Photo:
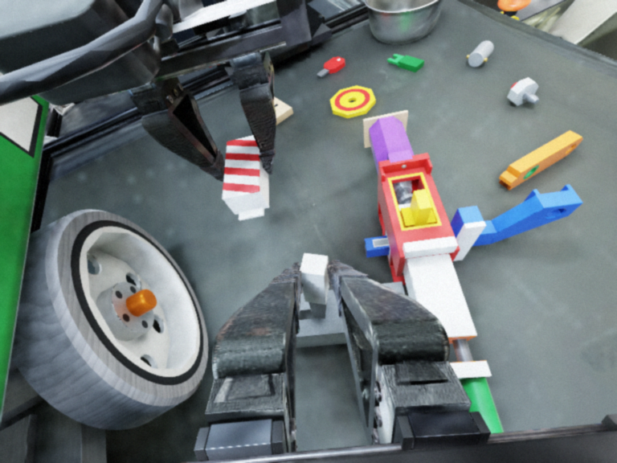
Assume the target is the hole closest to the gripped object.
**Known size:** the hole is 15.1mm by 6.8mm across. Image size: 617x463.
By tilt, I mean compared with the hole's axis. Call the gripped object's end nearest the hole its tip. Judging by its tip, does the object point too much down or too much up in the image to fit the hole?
down
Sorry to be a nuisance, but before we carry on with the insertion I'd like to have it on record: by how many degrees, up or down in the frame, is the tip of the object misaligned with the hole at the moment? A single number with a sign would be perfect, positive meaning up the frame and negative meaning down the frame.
-8°
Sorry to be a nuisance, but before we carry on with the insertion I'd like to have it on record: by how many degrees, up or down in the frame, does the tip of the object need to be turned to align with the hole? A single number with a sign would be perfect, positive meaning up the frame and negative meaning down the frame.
+8°
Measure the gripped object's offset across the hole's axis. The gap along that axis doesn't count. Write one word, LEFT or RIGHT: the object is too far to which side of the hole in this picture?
RIGHT
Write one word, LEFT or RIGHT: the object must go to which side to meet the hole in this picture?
LEFT
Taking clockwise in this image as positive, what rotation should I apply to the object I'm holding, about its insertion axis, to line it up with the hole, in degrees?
-13°
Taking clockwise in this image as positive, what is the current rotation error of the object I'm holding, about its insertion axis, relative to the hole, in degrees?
+13°
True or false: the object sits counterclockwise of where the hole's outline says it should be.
False.
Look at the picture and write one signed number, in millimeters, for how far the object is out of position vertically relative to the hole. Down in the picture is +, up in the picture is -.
+1.6 mm
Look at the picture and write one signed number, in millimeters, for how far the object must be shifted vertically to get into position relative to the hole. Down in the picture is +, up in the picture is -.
-1.6 mm
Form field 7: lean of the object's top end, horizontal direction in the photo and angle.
Right, 7°
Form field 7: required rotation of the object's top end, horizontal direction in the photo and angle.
Left, 7°
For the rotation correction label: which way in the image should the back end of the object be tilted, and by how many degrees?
Left, 7°
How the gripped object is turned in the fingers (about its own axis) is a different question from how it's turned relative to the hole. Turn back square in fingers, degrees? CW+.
-15°
